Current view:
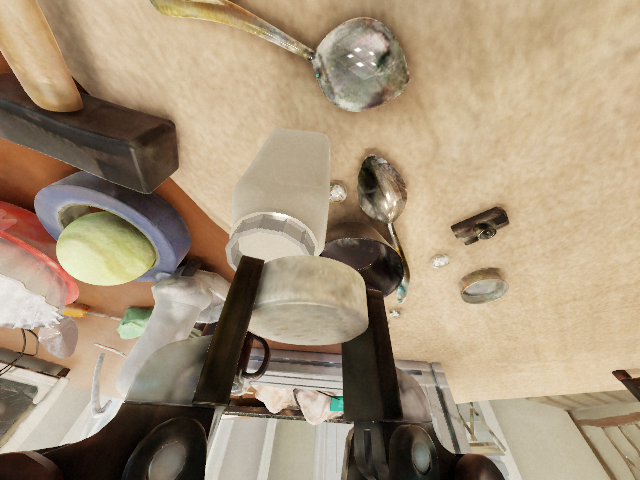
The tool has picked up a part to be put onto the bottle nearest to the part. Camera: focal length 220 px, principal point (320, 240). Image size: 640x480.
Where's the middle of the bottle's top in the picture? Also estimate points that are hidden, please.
(269, 262)

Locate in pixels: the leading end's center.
(308, 285)

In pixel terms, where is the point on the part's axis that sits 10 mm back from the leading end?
(306, 311)

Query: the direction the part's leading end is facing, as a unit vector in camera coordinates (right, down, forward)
[0.04, -0.77, 0.63]

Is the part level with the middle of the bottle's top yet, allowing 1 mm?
No

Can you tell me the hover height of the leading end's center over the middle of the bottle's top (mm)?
9.6

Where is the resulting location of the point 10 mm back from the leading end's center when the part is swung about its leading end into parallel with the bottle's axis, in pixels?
(305, 309)

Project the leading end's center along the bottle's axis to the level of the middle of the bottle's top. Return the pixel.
(310, 265)

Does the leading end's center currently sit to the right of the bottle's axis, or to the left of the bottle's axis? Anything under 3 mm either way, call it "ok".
Right

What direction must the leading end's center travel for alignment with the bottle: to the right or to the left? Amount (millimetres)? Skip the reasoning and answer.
16.4 mm left

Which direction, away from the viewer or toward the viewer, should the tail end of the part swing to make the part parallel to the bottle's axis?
Toward

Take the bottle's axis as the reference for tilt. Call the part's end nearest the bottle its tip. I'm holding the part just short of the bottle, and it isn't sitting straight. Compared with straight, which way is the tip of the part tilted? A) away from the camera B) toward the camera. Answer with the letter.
B
